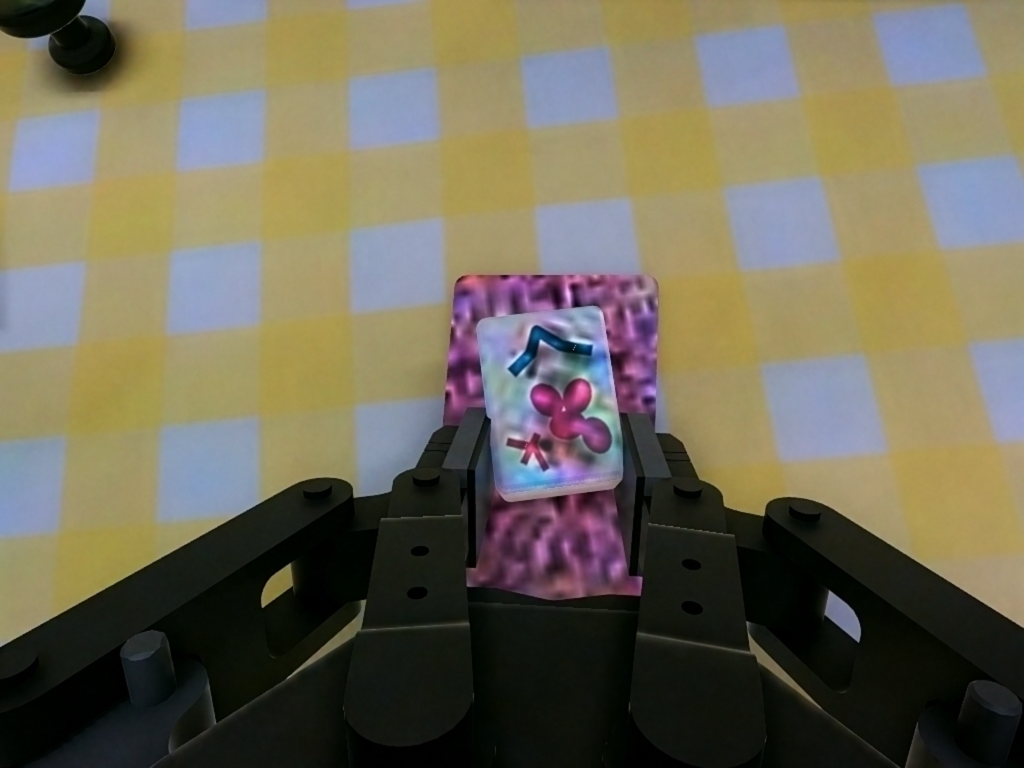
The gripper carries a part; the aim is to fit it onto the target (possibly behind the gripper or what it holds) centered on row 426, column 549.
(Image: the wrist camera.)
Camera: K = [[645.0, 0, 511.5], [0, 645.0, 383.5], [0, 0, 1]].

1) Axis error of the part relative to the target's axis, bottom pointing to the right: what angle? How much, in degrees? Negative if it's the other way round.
0
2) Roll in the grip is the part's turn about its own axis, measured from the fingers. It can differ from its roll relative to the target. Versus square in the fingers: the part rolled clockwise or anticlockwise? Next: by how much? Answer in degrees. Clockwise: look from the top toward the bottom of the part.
9° anticlockwise
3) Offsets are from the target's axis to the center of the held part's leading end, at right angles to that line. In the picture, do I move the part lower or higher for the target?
Move it lower in the picture.
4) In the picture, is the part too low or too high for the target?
It's too high in the picture.
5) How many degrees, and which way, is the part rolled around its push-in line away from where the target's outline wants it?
9° counterclockwise.
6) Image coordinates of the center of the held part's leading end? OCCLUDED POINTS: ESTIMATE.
[549, 414]
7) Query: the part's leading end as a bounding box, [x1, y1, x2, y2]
[483, 331, 619, 503]
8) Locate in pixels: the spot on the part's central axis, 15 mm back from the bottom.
[549, 400]
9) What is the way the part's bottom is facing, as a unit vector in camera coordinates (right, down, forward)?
[0.06, 0.27, 0.96]
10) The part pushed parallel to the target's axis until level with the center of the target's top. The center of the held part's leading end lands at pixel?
[549, 417]
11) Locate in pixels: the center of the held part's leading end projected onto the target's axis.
[549, 423]
